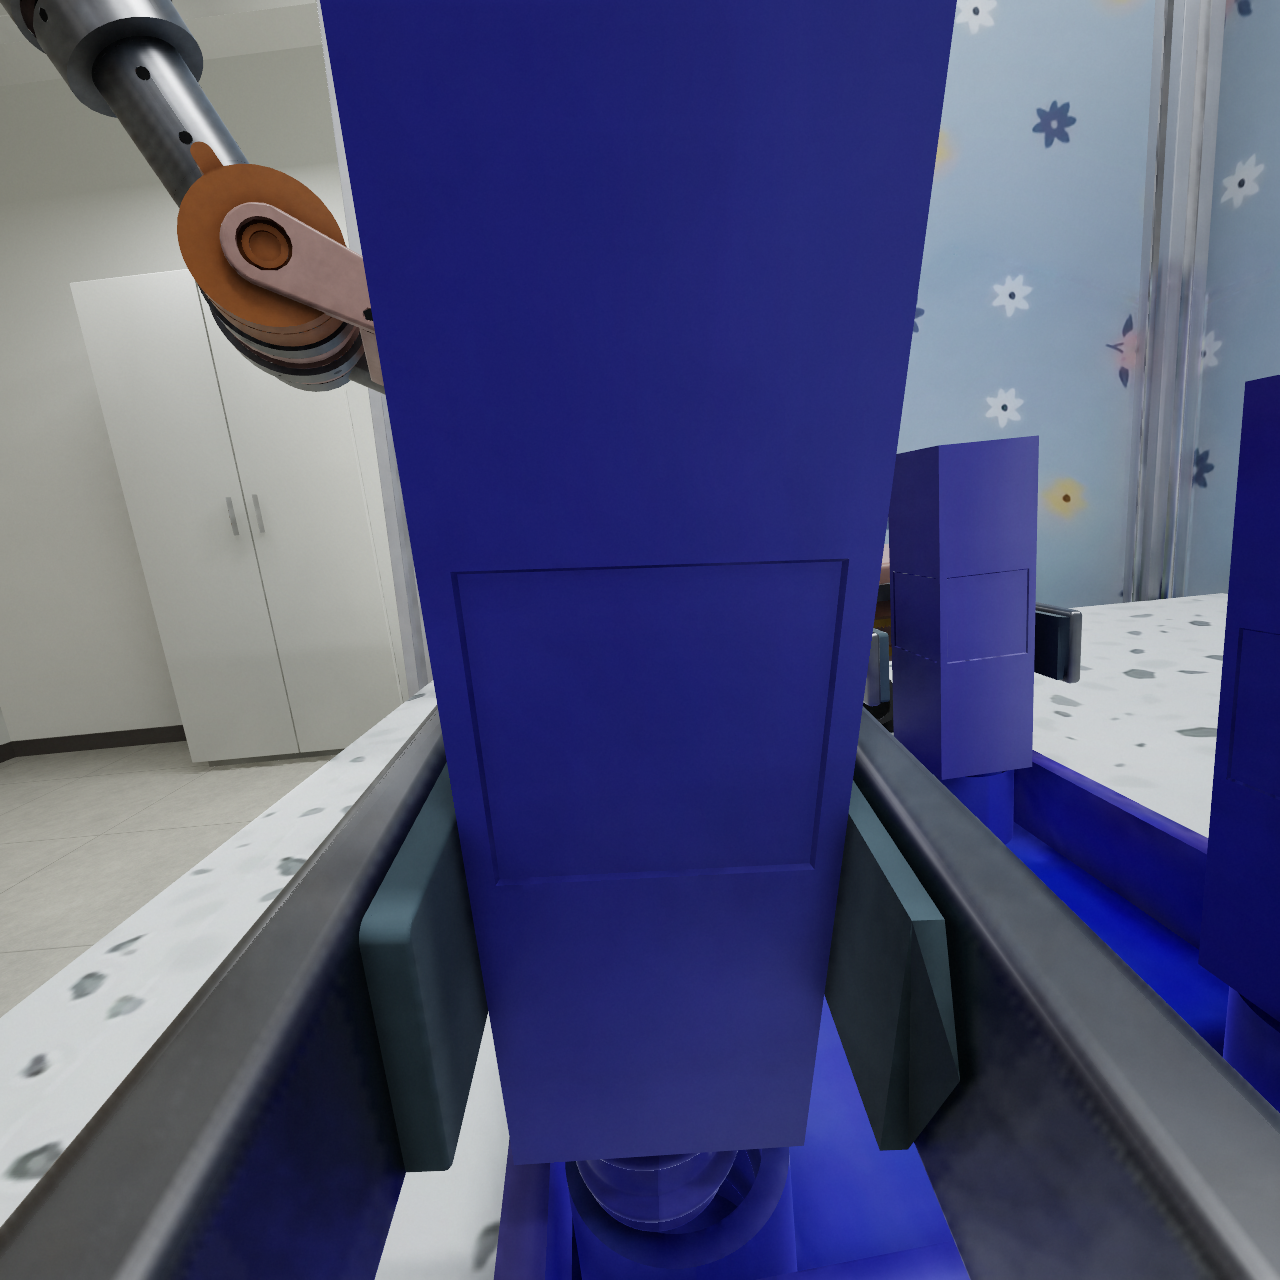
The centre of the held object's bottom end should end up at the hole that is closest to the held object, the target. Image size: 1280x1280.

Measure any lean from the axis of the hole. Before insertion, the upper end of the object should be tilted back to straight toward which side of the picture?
Left

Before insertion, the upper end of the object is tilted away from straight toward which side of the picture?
Right

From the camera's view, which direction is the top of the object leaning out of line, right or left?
Right

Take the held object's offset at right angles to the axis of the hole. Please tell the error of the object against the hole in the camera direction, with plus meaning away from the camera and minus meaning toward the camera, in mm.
-4 mm

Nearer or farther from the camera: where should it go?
farther

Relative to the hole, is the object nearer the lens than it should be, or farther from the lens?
Nearer

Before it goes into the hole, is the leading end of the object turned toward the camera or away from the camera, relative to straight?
away

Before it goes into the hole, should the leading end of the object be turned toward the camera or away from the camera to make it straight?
toward

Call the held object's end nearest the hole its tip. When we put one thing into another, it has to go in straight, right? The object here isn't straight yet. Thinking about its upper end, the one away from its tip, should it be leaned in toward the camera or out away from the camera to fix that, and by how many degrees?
Out away from the camera, 12 degrees.

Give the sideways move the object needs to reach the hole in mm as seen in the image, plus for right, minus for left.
+3 mm

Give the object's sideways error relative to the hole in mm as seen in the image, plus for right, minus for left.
-3 mm

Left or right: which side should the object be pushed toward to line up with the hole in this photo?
right
